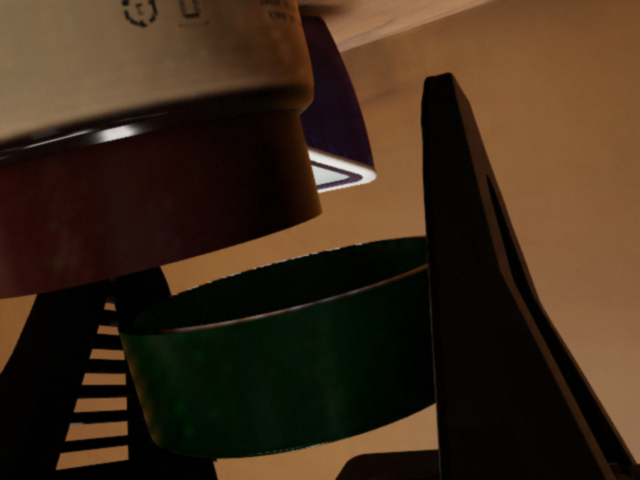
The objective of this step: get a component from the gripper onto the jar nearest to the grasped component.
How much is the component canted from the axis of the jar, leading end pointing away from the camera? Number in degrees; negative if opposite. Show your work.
Leading end at [292, 276]
20 mm back along its center line: [317, 377]
If it were straight, that would be at [317, 377]
The difference has a component of 0.6 px closer to the camera
At about 1.63 px/mm, that's 0.6 / 1.63 = 0.4 mm
Its rear end leans asin(0.4 / 20) = 1° that way, so its leading end points farther from the camera
Answer: +1
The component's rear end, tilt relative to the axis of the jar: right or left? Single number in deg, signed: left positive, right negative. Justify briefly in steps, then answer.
Leading end at [292, 276]
20 mm back along its center line: [317, 377]
If it were straight, that would be at [317, 377]
The difference has a component of 0.0 px right
At about 5.23 px/mm, that's 0.0 / 5.23 = 0.0 mm
Its rear end leans asin(0.0 / 20) = 0° that way
Answer: 0
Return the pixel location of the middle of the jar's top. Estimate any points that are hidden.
[163, 249]
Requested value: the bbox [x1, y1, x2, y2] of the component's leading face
[117, 233, 466, 333]
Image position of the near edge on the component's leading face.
[318, 302]
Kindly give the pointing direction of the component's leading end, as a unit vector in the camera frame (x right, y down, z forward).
[-0.23, -0.97, -0.09]
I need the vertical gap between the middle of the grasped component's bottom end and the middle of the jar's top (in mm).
11.0 mm
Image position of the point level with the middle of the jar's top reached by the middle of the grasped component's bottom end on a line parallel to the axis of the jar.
[278, 220]
